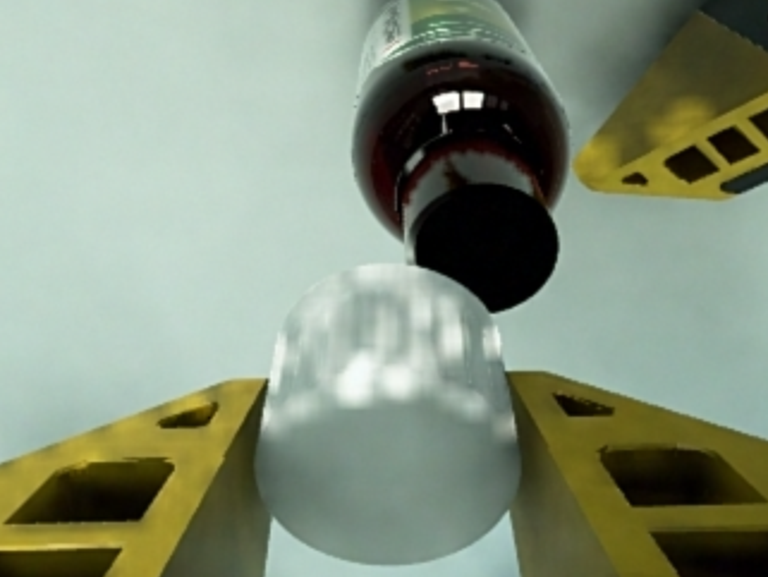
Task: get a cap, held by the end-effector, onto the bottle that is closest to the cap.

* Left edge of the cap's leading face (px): (278, 364)
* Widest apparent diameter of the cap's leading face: 223 px
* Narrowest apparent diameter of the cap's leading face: 174 px
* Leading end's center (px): (388, 355)
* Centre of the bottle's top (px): (481, 251)
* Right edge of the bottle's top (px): (560, 244)

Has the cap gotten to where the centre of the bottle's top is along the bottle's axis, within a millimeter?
No
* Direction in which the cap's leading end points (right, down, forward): [0.01, -0.42, 0.91]
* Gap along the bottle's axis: 25.4 mm

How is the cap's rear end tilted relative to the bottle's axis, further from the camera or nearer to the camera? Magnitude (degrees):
Further, 2°

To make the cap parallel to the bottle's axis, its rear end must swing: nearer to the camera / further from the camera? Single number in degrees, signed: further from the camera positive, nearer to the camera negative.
-2
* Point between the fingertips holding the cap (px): (388, 409)

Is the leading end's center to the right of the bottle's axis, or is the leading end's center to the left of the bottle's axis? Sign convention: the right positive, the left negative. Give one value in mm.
-15.3

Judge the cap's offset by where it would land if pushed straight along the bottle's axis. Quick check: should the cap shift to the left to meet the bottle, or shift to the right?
It should shift to the right.

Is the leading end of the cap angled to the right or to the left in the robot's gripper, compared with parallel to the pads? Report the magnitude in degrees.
Right, 1°
